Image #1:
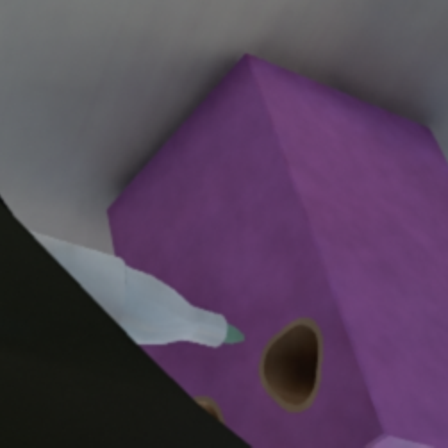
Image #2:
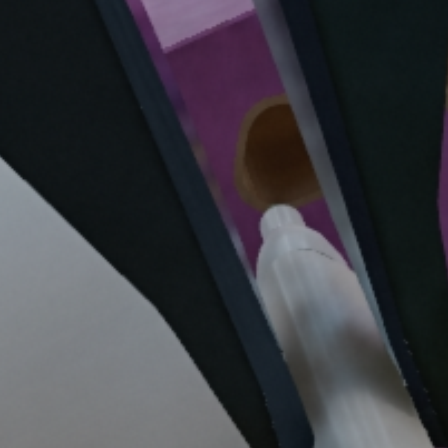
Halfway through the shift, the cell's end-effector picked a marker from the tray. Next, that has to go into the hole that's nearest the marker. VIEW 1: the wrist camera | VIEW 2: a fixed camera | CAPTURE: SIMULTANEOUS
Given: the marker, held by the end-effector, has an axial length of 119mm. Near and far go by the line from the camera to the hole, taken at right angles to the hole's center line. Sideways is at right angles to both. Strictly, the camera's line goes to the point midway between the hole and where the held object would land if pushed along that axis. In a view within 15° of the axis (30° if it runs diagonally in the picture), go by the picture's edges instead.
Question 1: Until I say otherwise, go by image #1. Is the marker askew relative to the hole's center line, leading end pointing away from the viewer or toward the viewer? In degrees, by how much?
0°

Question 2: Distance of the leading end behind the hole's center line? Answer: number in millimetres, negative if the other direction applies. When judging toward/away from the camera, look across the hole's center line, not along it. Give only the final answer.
-3.7

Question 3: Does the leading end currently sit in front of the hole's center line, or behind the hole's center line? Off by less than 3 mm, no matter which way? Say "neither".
In front
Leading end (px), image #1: (242, 338)
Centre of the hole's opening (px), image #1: (292, 364)
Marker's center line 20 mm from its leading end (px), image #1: (136, 308)
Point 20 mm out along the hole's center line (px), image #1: (193, 336)
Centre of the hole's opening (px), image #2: (291, 154)
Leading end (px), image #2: (274, 207)
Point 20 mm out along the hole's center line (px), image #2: (318, 223)
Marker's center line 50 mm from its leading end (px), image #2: (348, 401)
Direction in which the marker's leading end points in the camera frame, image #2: [-0.09, -0.35, 0.93]
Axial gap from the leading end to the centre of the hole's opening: 13.7 mm
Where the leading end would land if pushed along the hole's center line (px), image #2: (257, 161)
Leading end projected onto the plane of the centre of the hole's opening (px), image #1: (310, 357)
